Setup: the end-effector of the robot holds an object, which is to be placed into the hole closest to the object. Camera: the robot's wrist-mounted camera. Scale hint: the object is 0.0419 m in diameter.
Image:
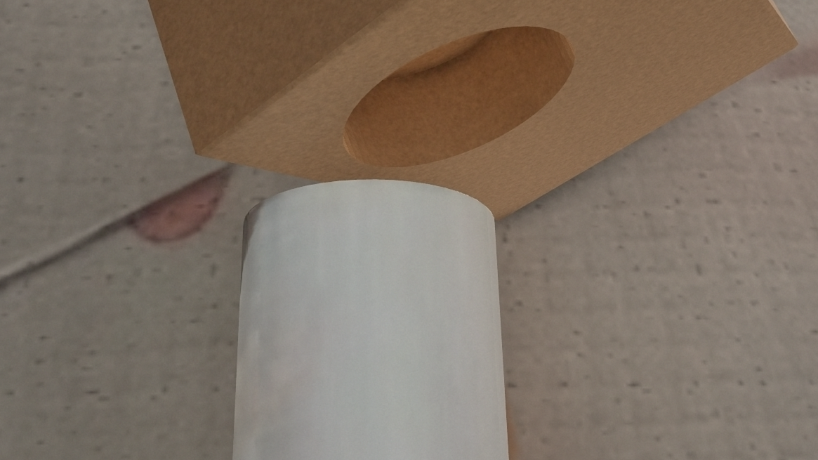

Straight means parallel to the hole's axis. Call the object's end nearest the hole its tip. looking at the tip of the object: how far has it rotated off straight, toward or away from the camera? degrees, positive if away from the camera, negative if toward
+2.6°

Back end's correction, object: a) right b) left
a

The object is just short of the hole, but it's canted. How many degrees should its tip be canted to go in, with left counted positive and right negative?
+18.6°

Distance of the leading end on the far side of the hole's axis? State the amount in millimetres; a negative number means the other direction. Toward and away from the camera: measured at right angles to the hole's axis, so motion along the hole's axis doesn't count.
-5.2

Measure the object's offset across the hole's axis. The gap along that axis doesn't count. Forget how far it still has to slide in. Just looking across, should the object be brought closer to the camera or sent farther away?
farther away
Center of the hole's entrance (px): (460, 103)
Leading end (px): (370, 227)
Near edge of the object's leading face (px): (342, 179)
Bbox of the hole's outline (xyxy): [342, 26, 575, 167]
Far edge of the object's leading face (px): (391, 264)
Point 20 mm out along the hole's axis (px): (502, 199)
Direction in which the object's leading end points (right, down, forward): [-0.04, -0.93, 0.36]
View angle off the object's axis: 70.0 degrees
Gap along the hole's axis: 17.5 mm
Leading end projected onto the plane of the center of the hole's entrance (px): (337, 139)
